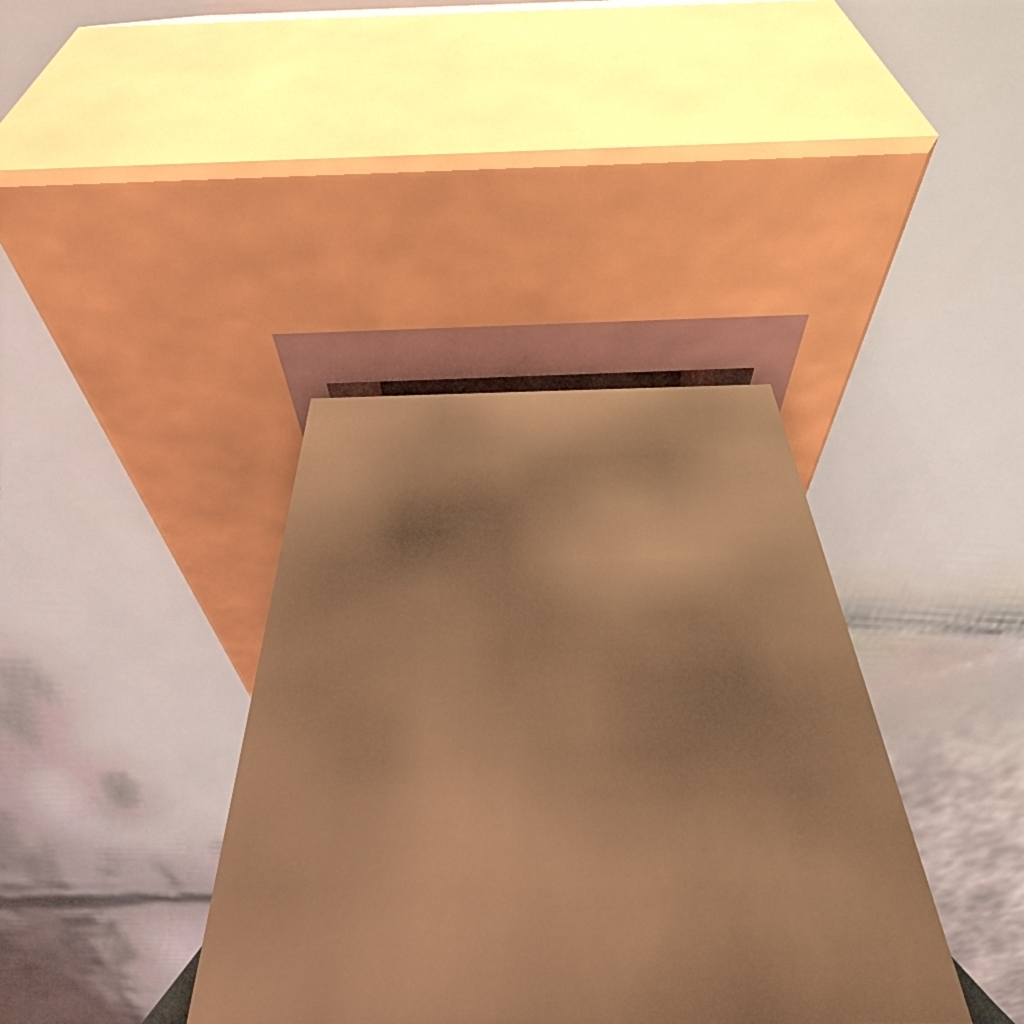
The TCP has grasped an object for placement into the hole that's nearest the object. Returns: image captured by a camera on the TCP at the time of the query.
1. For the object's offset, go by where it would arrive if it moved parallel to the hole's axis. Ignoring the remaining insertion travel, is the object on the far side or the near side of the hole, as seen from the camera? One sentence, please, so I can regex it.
It is on the near side.

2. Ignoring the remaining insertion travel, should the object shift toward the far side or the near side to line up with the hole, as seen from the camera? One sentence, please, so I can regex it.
It should shift toward the far side.

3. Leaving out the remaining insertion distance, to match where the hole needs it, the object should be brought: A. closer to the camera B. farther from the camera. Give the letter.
B
